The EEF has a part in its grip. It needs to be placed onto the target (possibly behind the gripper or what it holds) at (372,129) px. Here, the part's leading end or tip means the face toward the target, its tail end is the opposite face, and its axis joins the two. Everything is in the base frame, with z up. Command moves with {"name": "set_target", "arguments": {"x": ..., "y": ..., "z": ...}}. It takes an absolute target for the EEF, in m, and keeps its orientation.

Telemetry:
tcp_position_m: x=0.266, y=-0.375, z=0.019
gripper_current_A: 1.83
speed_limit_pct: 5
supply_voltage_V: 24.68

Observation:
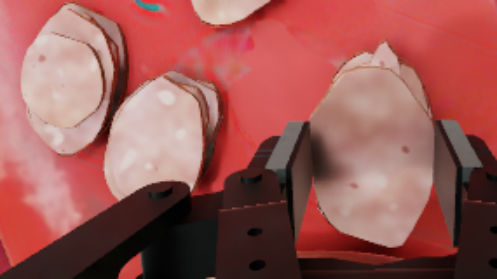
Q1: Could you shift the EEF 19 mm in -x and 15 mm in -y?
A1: {"name": "set_target", "arguments": {"x": 0.247, "y": -0.390, "z": 0.019}}

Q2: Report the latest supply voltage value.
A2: 24.68 V
